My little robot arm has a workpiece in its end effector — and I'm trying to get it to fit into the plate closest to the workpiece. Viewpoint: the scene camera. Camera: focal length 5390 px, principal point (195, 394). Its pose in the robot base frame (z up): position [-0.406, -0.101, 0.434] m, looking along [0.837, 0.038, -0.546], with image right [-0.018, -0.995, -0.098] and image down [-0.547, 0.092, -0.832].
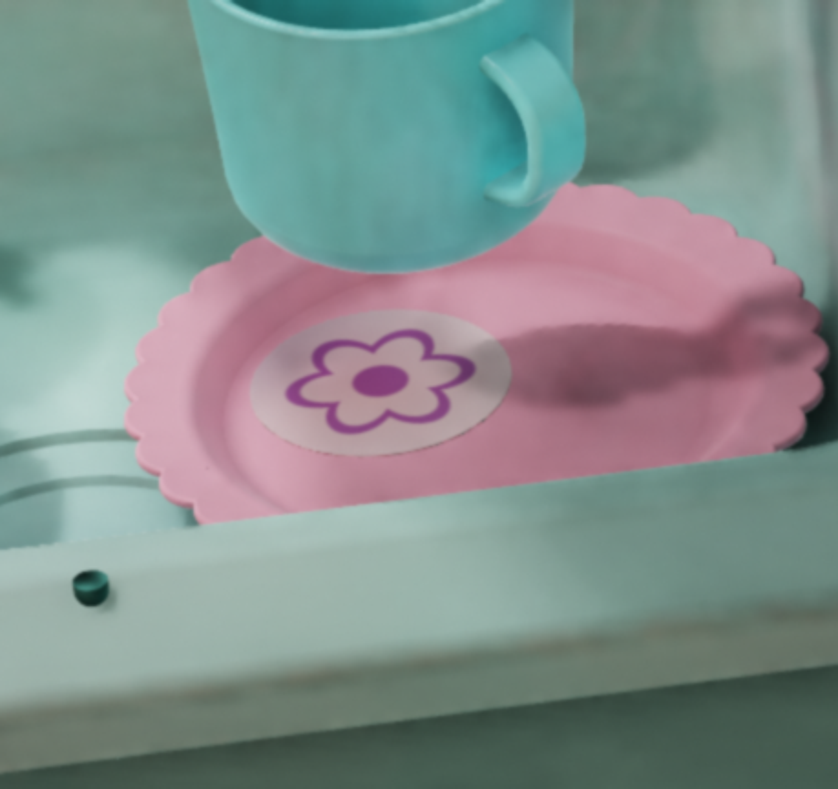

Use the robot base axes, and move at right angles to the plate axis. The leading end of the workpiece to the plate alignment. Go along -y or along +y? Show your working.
Move right ≈ 5.1 mm, along [-0.01, -1.00, 0.00]
Move farther from the camera ≈ -4.0 mm, along [1.00, -0.01, 0.00]
y: 5.1 × -1.0 + -4.0 × -0.01 = -5.1 mm
Final answer: -y

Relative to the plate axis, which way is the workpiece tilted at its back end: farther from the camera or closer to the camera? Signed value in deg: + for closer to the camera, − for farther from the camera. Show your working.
If it were straight, the workpiece would be seen about 59° from end-on
It's seen about 52° from end-on
Its back end leans 59 - 52 = 7° closer to the camera, so its lower end points farther from the camera
Final answer: 7

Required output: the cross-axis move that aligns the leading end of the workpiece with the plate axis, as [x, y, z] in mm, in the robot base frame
[-4.0, -5.1, 0.0]

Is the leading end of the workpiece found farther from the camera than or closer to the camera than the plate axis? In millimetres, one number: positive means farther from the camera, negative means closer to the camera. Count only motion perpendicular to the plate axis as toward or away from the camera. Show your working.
Lower end at (402, 186), plate at (458, 371)
Gap along the axis ≈ 26.0 mm
Pushed straight in, it lands at (417, 358)
Its miss has a component of 16.9 px farther from the camera
Scale that way ≈ 4.22 px/mm
Offset = 16.9 / 4.22 = 4.0 mm
Final answer: 4.0

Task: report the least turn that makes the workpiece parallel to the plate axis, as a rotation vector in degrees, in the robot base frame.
[1, 6, 0]

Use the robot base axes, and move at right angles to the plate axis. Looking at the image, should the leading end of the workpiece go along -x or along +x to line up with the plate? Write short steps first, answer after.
Move right ≈ 5.1 mm, along [-0.01, -1.00, 0.00]
Move farther from the camera ≈ -4.0 mm, along [1.00, -0.01, 0.00]
x: 5.1 × -0.01 + -4.0 × 1.0 = -4.1 mm
Final answer: -x

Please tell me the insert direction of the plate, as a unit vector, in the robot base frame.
[0.00, 0.00, -1.00]
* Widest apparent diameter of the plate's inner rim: 598 px
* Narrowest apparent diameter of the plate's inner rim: 323 px
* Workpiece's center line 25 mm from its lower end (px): (385, 27)
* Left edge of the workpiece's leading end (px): (249, 201)
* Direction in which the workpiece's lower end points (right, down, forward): [0.11, 0.76, 0.64]
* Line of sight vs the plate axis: 57 deg
